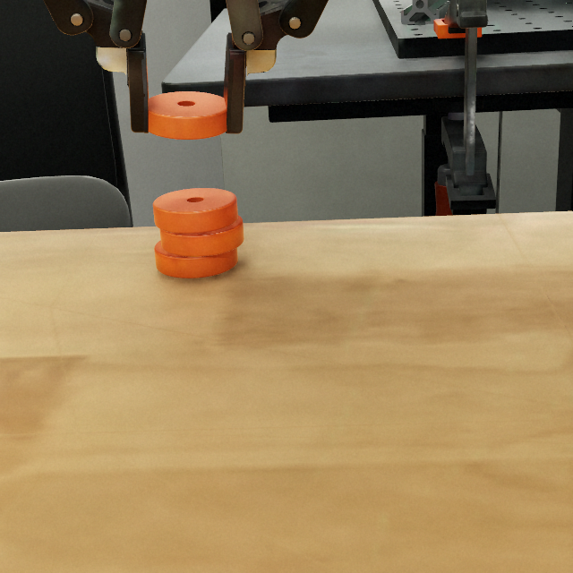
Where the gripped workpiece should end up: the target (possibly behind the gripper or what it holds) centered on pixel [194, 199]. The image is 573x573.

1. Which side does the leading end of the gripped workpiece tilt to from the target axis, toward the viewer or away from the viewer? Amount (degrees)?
6 degrees away

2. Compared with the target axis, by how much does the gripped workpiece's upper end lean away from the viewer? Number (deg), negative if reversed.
-6

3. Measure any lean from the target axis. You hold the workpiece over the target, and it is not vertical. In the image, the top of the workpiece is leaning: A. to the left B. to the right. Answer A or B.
B
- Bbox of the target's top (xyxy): [152, 187, 236, 212]
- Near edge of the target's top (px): (195, 212)
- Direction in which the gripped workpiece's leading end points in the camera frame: [-0.03, 0.88, 0.47]
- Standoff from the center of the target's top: 32.2 mm
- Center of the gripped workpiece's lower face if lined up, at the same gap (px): (188, 126)
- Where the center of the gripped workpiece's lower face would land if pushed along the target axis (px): (193, 199)
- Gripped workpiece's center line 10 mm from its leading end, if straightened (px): (185, 103)
